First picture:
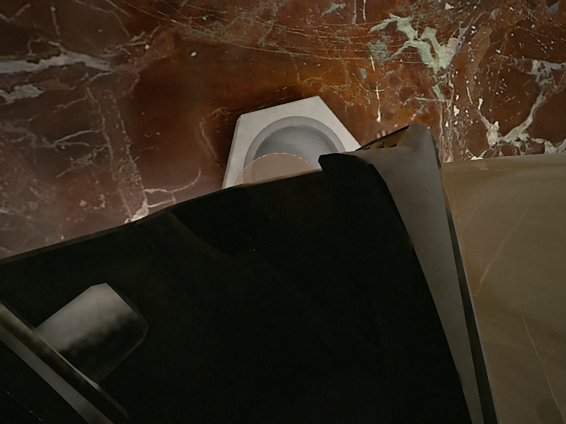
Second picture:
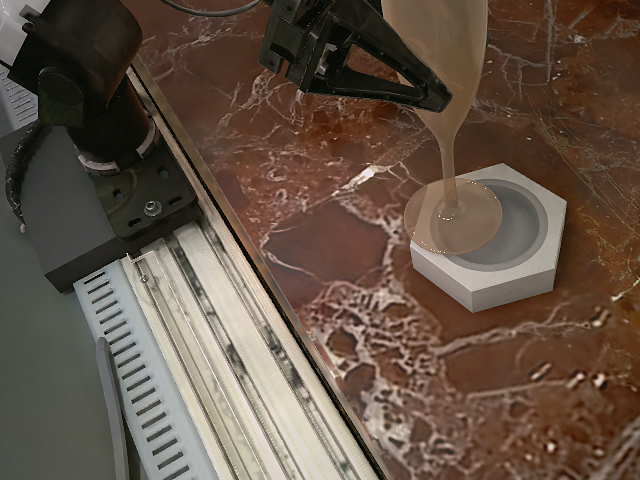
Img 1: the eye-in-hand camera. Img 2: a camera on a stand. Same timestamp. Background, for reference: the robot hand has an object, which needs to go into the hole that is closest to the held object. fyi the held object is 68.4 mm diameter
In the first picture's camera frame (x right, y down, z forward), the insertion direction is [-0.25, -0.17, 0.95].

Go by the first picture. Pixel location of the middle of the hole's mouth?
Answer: x=298, y=173
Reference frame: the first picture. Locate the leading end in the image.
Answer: x=280, y=201
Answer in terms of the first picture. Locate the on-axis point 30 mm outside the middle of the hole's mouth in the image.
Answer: x=313, y=175
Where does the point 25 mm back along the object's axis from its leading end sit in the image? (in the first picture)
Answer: x=289, y=206
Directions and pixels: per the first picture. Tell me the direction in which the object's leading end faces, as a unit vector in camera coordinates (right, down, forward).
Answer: [-0.23, -0.16, 0.96]
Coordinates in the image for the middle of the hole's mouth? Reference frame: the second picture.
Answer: x=488, y=223
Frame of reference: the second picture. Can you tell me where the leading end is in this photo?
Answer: x=452, y=216
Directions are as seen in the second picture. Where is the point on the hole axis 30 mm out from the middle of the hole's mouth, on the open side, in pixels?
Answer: x=487, y=196
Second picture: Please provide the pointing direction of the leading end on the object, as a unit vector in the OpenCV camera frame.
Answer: [0.19, 0.60, 0.78]
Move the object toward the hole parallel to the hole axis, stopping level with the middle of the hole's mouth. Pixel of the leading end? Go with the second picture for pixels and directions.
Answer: x=452, y=221
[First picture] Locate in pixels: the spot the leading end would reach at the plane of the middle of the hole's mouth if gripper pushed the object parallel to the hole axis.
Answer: x=278, y=200
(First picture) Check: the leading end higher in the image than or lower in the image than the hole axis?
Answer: lower
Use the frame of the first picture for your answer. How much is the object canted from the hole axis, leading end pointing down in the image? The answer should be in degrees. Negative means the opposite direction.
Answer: 0
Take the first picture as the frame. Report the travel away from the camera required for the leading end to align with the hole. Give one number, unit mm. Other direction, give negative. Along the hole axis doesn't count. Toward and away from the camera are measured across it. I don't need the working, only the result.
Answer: 9
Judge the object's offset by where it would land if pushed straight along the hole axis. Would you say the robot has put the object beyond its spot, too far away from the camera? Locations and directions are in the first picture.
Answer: No
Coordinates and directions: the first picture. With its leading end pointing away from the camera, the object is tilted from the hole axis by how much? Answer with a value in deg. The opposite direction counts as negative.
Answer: 1
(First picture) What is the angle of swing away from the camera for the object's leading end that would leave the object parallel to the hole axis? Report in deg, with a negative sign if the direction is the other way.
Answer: -1
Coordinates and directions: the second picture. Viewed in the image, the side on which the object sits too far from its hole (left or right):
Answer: Left
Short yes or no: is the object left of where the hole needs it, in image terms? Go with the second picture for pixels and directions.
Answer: Yes
